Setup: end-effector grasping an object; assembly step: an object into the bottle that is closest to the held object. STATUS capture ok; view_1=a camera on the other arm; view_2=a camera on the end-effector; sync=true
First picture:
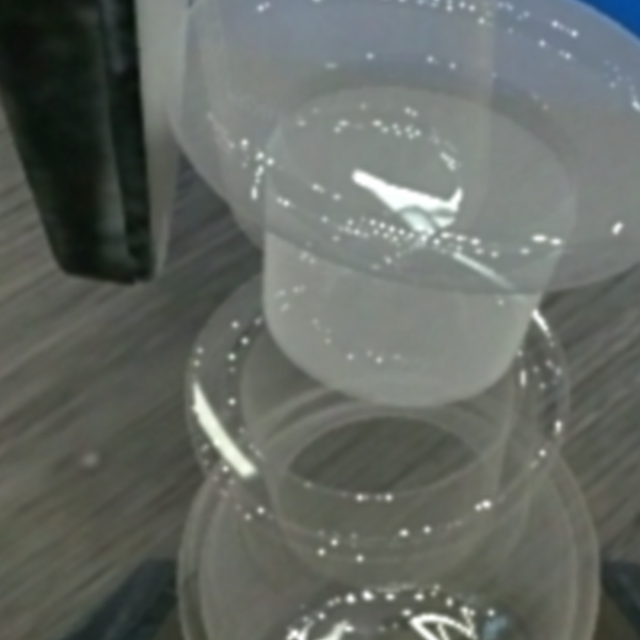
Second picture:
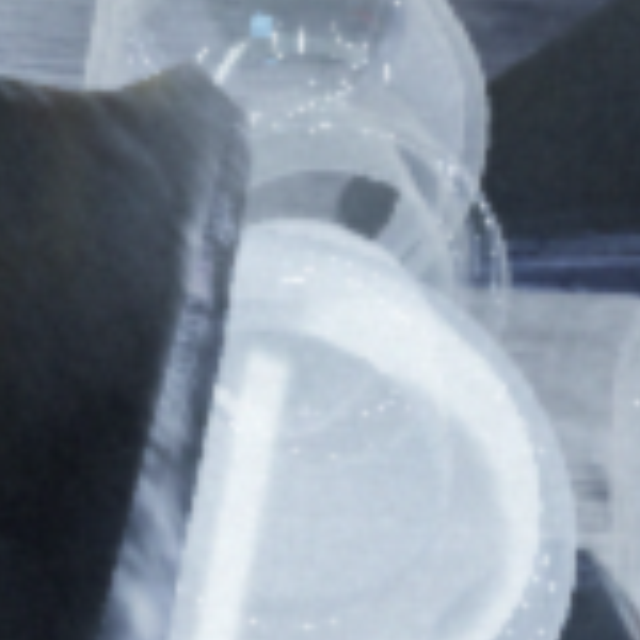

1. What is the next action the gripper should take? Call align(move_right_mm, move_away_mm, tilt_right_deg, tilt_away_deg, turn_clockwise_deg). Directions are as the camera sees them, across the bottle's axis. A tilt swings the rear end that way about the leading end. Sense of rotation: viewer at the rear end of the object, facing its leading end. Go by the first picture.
align(-1.7, -1.4, -11, -7, 0)
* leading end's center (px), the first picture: [393, 312]
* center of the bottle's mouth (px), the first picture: [376, 374]
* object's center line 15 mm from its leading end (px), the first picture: [426, 162]
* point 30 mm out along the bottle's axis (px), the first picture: [359, 97]
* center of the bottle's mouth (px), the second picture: [320, 299]
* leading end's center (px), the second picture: [303, 342]
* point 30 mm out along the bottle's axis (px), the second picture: [378, 575]
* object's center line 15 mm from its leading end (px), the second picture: [277, 460]
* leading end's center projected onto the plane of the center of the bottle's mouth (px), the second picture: [295, 297]
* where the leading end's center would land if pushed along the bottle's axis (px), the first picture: [395, 360]

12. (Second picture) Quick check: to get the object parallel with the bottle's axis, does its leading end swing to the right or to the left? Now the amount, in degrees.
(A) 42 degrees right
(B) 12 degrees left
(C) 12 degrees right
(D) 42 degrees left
B

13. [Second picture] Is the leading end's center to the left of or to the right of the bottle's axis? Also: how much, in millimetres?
2.1 mm left

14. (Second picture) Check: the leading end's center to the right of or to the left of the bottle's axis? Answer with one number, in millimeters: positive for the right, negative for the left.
-2.1
